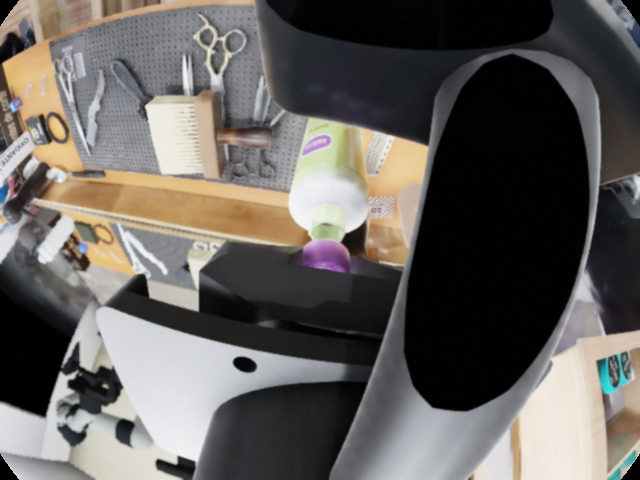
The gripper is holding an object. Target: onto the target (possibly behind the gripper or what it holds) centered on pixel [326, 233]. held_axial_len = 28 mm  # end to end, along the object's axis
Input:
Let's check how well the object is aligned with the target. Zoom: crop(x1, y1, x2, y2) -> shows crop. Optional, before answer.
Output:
crop(280, 180, 380, 280)
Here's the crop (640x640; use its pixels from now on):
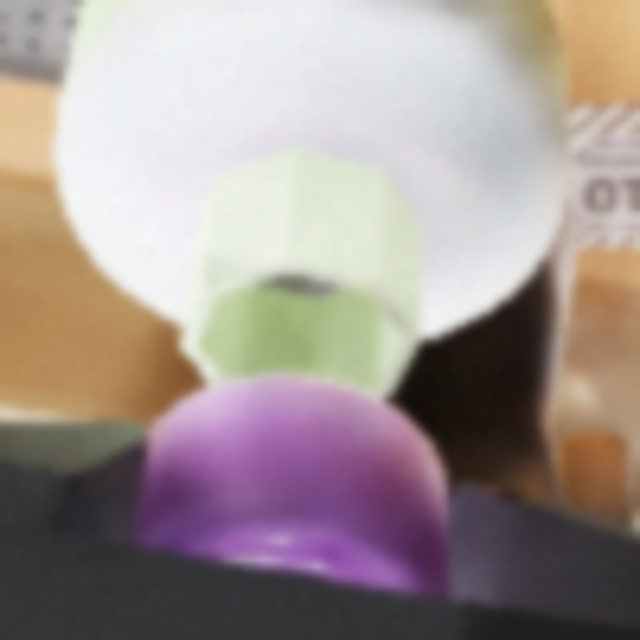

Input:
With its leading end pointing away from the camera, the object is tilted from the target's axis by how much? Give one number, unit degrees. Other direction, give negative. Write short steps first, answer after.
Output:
If it were straight, the object would be seen about 54° from end-on
It's seen about 46° from end-on
Its back end leans 54 - 46 = 8° nearer to the camera, so its leading end points further from the camera
Answer: 8

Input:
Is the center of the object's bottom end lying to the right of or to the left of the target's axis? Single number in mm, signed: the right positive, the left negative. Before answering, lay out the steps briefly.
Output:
Leading end at (288, 485), target at (299, 344)
Gap along the axis ≈ 15.9 mm
Pushed straight on, it lands at (298, 347)
Its miss has a component of 0.8 px to the left
Scale that way ≈ 10.77 px/mm
Offset = 0.8 / 10.77 = 0.1 mm
Answer: -0.1

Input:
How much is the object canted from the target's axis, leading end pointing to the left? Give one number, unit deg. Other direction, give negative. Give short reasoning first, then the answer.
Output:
Leading end at (288, 485)
10 mm back along its center line: (282, 572)
If it were straight, that would be at (281, 581)
The difference has a component of 1.0 px to the right
At about 12.01 px/mm, that's 1.0 / 12.01 = 0.1 mm
Its back end leans asin(0.1 / 10) = 1° that way, so its leading end points to the left
Answer: 1
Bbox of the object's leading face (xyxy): [131, 368, 446, 588]
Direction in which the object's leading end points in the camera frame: [0.06, -0.68, 0.73]
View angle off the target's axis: 49°
